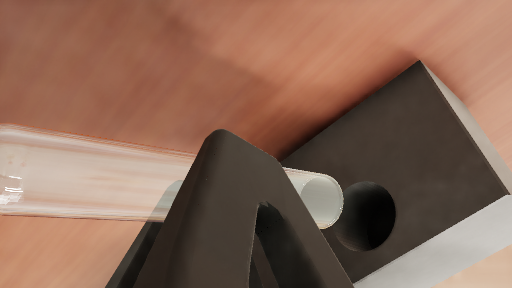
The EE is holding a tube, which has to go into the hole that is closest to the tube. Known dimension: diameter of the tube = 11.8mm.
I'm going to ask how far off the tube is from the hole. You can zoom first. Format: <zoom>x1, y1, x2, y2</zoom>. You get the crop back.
<zoom>270, 130, 420, 280</zoom>
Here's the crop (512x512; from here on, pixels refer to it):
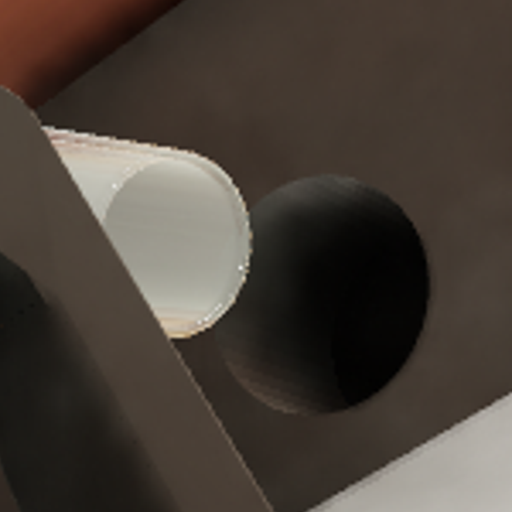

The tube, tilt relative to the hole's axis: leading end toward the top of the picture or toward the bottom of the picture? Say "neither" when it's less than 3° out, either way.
Up

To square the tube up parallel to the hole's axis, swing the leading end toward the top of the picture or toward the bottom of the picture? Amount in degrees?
9° down

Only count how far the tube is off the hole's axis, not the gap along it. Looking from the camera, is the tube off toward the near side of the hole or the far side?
Far side

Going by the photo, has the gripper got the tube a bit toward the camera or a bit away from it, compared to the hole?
A bit away from the camera, 1.9 mm.

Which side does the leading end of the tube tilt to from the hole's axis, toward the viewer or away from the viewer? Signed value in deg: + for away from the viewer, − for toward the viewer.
+2

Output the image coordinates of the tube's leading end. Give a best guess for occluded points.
[170, 243]

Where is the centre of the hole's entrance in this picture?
[315, 293]

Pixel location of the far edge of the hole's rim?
[220, 254]

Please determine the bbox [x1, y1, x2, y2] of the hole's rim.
[211, 175, 428, 414]

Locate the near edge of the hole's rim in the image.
[420, 335]

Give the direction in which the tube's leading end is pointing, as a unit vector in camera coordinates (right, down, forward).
[0.64, 0.14, 0.75]

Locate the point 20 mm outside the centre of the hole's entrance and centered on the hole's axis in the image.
[157, 227]

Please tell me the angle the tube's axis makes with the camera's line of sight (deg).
34

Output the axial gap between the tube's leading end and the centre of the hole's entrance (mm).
15.4

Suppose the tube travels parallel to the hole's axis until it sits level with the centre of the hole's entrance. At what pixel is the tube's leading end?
[290, 292]

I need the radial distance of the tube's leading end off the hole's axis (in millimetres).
1.9
